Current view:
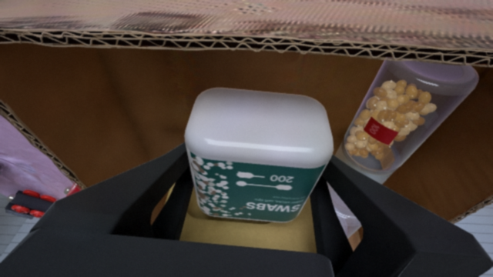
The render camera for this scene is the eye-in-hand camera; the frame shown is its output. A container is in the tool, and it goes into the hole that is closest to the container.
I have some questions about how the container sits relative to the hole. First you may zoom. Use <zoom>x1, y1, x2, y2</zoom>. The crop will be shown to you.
<zoom>160, 30, 400, 270</zoom>
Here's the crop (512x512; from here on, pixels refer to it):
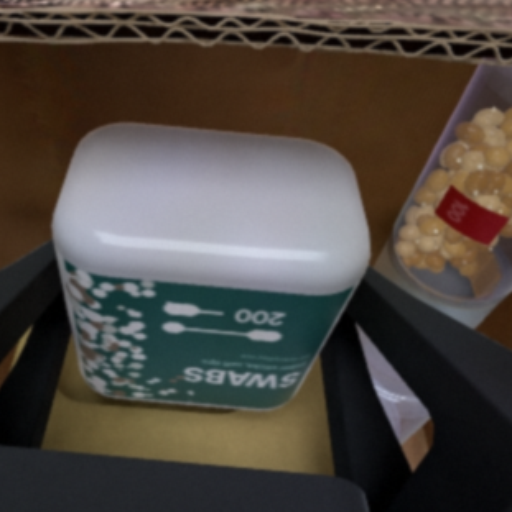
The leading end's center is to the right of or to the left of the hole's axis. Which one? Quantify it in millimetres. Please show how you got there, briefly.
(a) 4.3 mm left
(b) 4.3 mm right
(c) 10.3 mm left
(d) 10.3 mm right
Leading end at (191, 337), hole at (157, 343)
Gap along the axis ≈ 11.0 mm
Pushed straight in, it lands at (190, 354)
Its miss has a component of 32.8 px right
Scale that way ≈ 3.19 px/mm
Offset = 32.8 / 3.19 = 10.3 mm
Answer: d
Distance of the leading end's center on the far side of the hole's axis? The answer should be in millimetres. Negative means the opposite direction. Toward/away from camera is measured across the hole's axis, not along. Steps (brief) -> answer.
Leading end at (191, 337), hole at (157, 343)
Gap along the axis ≈ 11.0 mm
Pushed straight in, it lands at (190, 354)
Its miss has a component of 11.5 px to the near side
Scale that way ≈ 2.91 px/mm
Offset = 11.5 / 2.91 = 4.0 mm
Answer: -4.0
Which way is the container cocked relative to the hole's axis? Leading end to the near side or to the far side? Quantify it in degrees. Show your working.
Leading end at (191, 337)
50 mm back along its center line: (209, 223)
If it were straight, that would be at (196, 225)
The difference has a component of 2.5 px to the far side
At about 3.44 px/mm, that's 2.5 / 3.44 = 0.7 mm
Its back end leans asin(0.7 / 50) = 1° that way, so its leading end points to the near side
Answer: 1° to the near side
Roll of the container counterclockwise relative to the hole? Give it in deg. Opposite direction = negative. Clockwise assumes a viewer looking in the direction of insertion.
1
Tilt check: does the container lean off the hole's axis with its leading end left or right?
Left
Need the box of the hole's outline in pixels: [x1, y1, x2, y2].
[50, 285, 259, 414]
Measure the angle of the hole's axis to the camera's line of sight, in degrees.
28
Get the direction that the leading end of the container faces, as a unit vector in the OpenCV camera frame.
[-0.07, 0.66, 0.75]
